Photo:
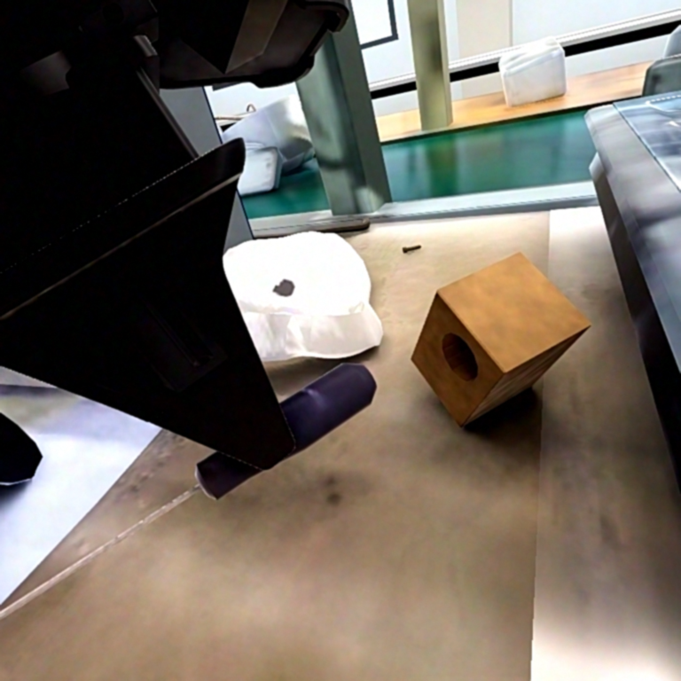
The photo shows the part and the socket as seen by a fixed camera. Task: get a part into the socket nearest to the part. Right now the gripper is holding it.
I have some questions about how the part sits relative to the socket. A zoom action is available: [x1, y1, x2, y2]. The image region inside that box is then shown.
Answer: [170, 240, 490, 560]
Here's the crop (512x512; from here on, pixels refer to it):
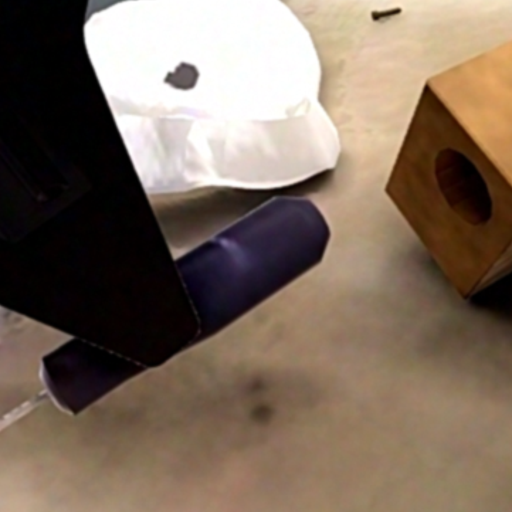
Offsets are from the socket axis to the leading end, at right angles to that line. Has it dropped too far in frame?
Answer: No
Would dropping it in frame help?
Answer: Yes
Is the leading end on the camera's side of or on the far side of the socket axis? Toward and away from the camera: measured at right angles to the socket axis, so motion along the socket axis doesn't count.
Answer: far side
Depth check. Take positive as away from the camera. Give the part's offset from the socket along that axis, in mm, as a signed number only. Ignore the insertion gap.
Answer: +6.8
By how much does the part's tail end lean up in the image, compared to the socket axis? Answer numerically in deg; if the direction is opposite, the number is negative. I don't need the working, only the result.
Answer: -6
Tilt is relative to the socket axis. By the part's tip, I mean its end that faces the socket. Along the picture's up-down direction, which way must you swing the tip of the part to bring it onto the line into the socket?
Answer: Downward
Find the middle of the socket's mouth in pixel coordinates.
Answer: (461, 187)
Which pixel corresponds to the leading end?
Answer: (315, 218)
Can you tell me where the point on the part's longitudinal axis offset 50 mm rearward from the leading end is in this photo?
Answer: (90, 366)
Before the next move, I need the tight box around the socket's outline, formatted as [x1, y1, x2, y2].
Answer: [434, 148, 491, 225]
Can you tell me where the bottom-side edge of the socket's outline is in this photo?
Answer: (483, 226)
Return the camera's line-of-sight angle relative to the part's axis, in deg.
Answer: 73°
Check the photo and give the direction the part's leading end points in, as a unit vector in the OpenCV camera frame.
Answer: [0.82, -0.50, 0.29]
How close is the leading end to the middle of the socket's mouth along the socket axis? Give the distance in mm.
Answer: 27.8 mm
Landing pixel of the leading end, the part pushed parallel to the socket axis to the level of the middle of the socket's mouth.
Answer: (429, 161)
